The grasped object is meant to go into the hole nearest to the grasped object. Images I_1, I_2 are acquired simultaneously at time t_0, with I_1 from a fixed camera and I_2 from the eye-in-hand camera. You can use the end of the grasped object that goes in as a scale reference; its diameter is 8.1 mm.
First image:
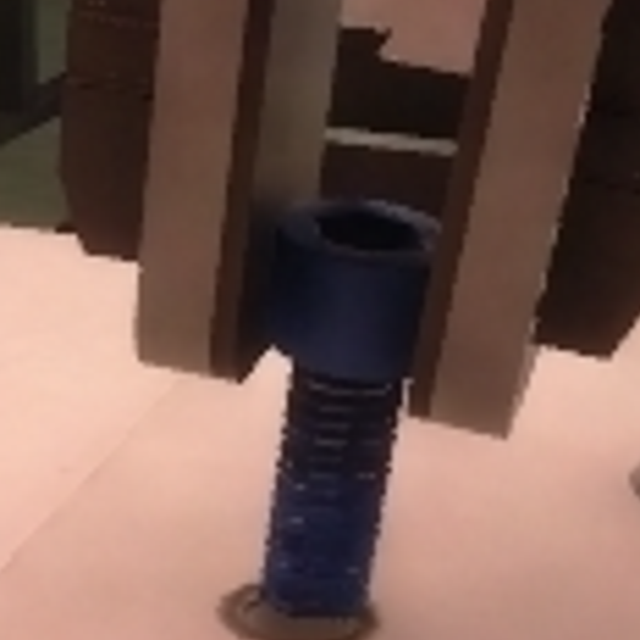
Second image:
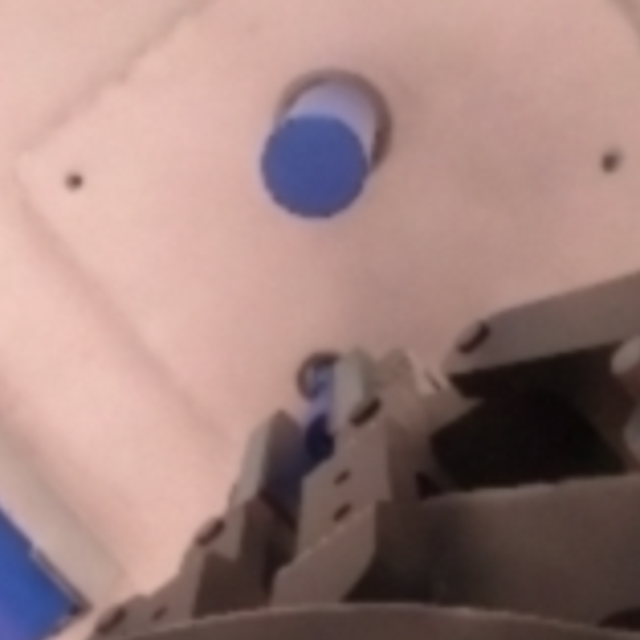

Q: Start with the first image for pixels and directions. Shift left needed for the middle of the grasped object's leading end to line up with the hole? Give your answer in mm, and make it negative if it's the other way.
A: 0.7
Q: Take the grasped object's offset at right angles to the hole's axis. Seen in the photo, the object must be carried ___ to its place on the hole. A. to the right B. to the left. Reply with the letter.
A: B
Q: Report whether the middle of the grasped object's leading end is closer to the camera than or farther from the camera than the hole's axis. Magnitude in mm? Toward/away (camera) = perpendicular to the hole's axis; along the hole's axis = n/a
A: closer, 0.5 mm
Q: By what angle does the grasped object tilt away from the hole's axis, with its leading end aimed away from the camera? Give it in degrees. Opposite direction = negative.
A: 5
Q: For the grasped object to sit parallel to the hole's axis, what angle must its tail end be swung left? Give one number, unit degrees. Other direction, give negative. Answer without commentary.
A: 4
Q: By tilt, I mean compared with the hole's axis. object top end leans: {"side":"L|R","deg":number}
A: {"side":"R","deg":4}
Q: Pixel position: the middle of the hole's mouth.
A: (302, 615)
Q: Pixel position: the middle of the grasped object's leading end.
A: (312, 597)
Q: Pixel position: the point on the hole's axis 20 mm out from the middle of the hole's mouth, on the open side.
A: (319, 356)
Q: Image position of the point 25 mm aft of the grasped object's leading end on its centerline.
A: (363, 274)
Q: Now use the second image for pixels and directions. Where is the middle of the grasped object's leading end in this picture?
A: (333, 383)
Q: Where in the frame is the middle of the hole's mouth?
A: (329, 380)
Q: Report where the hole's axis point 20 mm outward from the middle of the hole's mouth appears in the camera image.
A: (321, 421)
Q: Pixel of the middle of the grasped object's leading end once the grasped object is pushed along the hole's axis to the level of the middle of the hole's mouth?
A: (333, 379)
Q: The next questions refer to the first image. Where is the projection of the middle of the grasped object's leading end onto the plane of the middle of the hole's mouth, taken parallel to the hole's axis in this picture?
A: (311, 619)
